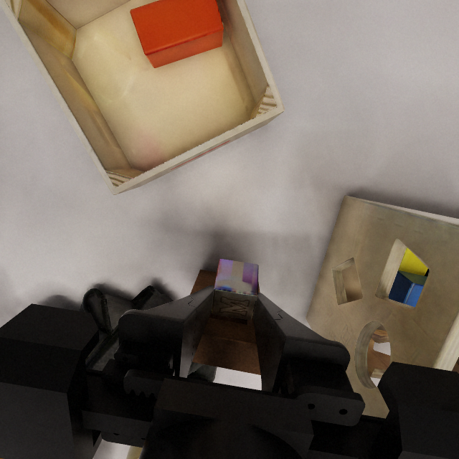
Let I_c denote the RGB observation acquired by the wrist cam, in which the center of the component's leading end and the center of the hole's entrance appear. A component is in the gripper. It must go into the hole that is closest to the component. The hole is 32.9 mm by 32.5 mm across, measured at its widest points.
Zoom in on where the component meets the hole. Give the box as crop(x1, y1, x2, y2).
crop(170, 250, 280, 360)
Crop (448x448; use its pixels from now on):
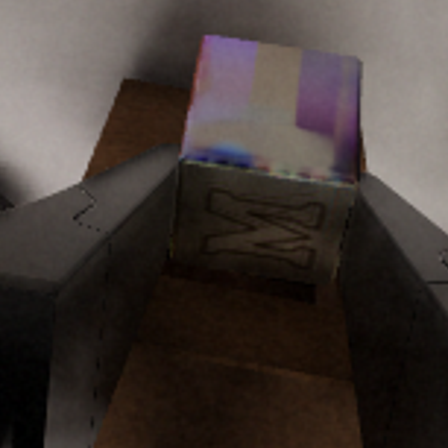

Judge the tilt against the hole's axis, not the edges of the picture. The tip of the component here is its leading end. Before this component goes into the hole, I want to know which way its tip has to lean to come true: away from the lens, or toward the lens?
Toward the lens

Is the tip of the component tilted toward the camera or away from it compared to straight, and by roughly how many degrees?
Away from the camera, 25°
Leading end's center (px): (257, 208)
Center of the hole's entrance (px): (250, 241)
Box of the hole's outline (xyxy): [154, 183, 338, 308]
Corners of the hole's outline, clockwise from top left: (174, 183), (331, 213), (338, 308), (154, 273)
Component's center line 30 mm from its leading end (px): (277, 103)
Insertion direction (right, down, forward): [-0.18, 0.95, 0.25]
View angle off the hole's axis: 59°
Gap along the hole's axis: 7.2 mm
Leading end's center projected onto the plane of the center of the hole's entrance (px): (251, 241)
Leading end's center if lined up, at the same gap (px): (257, 207)
